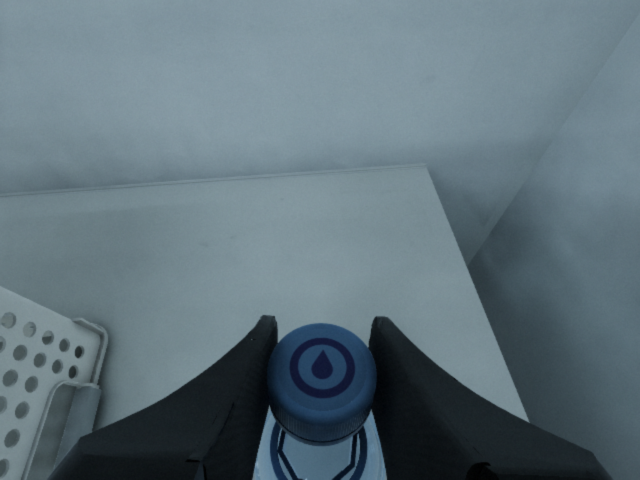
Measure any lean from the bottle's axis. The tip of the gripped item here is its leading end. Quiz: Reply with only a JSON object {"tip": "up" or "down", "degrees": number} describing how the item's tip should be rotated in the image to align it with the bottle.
{"tip": "up", "degrees": 15.5}
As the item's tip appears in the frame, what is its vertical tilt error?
Tip tilted down
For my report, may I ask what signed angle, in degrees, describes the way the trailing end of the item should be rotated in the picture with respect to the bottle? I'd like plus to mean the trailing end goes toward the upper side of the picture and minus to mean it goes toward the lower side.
-15.5°
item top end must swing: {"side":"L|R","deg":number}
{"side":"L","deg":2.4}
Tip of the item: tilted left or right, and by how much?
Left by 2.4°
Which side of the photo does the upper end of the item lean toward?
The right.
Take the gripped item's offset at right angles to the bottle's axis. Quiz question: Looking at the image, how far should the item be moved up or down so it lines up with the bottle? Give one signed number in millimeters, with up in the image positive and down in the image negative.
-12 mm
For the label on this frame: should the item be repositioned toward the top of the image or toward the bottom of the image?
Bottom
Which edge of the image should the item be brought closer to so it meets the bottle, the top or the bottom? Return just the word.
bottom
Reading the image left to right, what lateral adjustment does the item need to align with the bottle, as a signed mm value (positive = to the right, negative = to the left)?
-1 mm
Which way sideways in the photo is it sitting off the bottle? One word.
right
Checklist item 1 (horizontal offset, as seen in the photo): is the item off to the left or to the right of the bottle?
Right
